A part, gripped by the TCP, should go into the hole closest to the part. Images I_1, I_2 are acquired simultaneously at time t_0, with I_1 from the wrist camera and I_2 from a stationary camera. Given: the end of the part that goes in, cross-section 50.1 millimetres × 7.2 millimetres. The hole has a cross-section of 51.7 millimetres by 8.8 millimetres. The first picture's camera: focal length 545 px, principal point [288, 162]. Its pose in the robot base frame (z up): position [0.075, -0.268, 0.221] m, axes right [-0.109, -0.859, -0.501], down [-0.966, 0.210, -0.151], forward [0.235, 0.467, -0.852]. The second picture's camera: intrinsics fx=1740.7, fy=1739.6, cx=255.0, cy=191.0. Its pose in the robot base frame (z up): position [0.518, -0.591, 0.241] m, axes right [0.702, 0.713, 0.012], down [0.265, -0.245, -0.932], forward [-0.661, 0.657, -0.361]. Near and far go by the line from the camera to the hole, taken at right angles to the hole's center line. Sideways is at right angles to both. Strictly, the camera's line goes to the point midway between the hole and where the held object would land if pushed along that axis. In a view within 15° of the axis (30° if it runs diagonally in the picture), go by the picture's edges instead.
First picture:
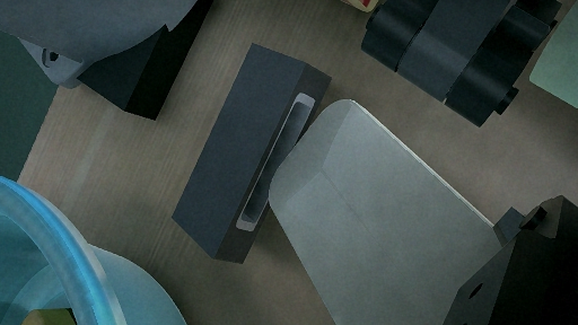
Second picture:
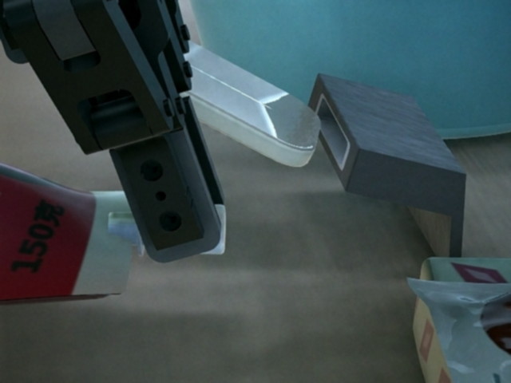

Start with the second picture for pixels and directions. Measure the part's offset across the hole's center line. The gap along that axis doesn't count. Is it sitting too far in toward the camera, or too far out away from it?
Too far in toward the camera
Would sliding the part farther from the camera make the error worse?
No
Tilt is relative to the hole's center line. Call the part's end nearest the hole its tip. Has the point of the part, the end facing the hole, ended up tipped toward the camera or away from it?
Toward the camera
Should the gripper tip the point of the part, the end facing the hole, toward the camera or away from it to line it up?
Away from it
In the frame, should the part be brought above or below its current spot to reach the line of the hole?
Above
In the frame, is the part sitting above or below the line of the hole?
Below
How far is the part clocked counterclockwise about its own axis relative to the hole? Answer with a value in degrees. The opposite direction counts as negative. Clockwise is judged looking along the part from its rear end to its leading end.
-5
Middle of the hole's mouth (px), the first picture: [275, 163]
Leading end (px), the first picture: [304, 143]
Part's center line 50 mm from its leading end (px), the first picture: [361, 216]
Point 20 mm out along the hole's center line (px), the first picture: [306, 183]
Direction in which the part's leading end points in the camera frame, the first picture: [-0.33, -0.48, 0.81]
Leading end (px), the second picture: [314, 143]
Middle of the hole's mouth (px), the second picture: [331, 130]
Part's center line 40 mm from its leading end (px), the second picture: [212, 88]
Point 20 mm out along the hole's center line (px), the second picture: [277, 117]
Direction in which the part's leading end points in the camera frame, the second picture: [0.88, 0.47, 0.08]
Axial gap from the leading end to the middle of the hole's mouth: 7.6 mm
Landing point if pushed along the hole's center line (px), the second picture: [335, 148]
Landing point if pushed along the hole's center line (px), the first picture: [292, 137]
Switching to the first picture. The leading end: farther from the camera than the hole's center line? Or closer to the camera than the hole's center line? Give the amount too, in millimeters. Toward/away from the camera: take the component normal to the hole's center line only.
Farther, 0.9 mm
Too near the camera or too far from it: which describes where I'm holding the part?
Too far from it.
